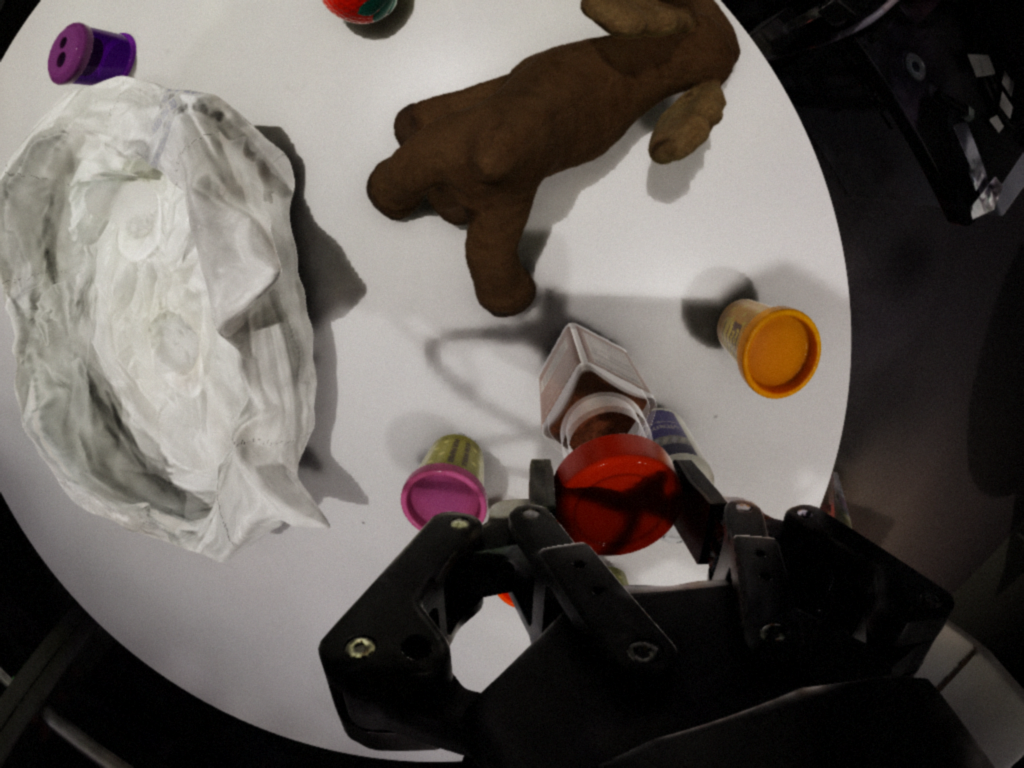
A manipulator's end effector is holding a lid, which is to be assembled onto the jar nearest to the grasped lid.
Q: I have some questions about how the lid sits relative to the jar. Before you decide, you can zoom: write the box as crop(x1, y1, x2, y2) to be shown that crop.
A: crop(490, 350, 700, 560)
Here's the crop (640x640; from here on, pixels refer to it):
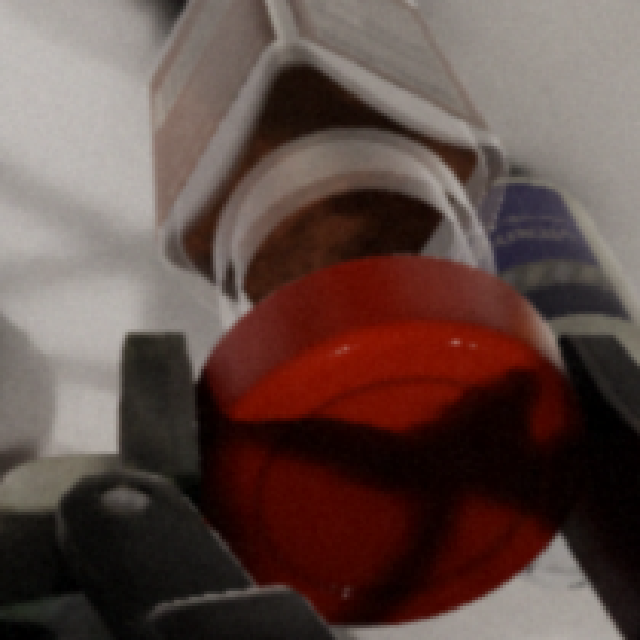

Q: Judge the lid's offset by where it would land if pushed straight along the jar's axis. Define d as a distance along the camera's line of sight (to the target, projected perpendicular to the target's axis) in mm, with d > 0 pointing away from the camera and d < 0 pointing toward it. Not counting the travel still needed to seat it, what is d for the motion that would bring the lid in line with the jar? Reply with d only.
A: 3.3

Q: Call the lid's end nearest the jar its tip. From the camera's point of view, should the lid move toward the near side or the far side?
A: Toward the far side.

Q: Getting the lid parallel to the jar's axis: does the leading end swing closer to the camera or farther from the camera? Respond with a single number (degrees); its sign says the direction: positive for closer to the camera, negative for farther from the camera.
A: -4
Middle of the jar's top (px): [360, 300]
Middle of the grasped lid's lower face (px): [377, 415]
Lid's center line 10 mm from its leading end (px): [391, 470]
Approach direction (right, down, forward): [0.04, -0.37, 0.93]
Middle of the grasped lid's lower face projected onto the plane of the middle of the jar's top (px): [342, 283]
